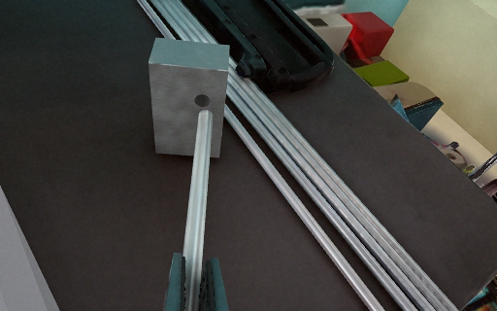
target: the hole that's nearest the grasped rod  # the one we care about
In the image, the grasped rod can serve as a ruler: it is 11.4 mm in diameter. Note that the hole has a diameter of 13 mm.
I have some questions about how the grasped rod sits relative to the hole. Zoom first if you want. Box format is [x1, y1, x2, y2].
[150, 60, 250, 160]
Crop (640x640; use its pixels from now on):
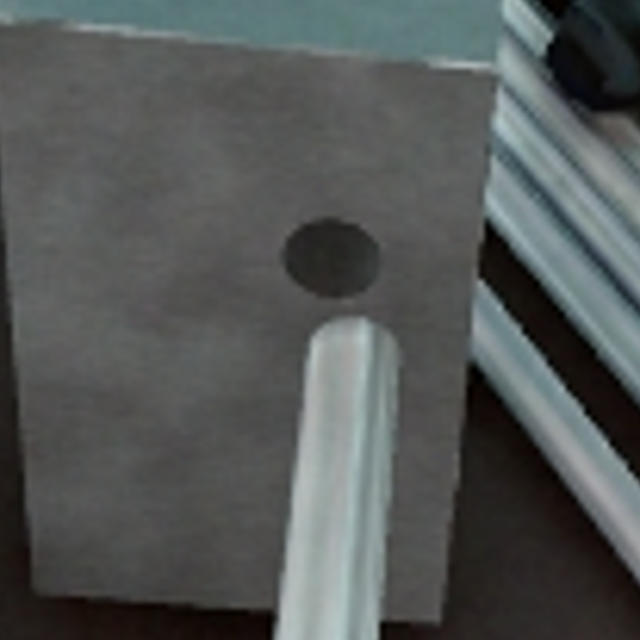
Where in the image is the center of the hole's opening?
[332, 259]
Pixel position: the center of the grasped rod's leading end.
[354, 352]
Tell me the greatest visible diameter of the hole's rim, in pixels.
101
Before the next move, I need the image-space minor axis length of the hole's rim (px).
78
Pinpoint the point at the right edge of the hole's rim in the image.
[382, 265]
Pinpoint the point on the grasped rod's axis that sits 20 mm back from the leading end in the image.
[344, 459]
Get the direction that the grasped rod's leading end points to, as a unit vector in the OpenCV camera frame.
[-0.02, -0.72, 0.69]
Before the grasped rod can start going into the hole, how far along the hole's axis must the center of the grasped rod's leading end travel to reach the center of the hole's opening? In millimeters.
17.1 mm
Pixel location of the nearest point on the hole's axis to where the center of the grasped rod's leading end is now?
[322, 345]
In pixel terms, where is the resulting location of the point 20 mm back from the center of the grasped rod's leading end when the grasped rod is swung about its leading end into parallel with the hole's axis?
[342, 461]
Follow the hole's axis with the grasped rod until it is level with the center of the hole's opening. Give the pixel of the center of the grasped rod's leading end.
[363, 266]
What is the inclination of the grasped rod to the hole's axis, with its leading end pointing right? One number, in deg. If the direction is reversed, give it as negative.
0
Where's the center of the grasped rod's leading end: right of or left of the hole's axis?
right
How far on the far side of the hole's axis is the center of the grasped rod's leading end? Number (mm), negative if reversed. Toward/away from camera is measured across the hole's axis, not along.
0.5
